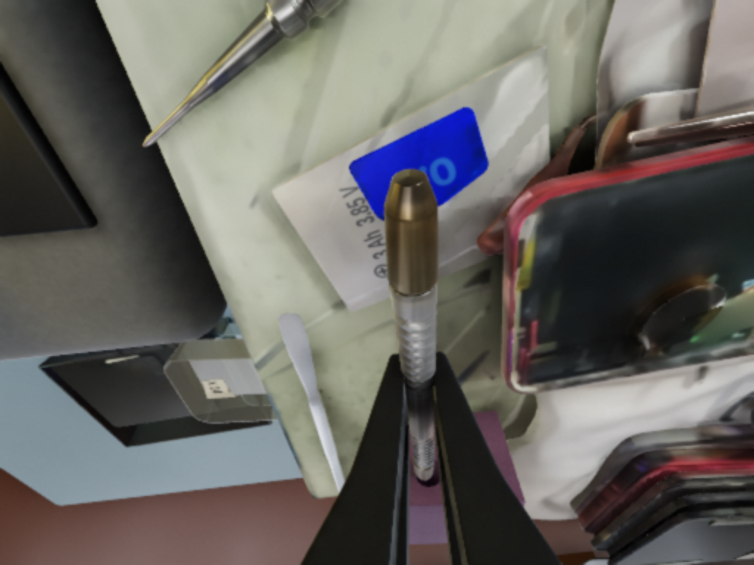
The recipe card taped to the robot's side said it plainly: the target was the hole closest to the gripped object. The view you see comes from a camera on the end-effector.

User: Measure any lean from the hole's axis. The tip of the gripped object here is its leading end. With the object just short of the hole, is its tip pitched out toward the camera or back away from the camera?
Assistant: Back away from the camera
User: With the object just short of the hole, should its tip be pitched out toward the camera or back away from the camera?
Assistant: Out toward the camera
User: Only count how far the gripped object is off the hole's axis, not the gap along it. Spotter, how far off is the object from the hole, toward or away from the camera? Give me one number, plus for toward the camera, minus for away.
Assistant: +1.7 mm
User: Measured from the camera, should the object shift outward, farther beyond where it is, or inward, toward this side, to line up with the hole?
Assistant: Outward
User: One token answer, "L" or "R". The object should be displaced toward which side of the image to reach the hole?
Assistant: R
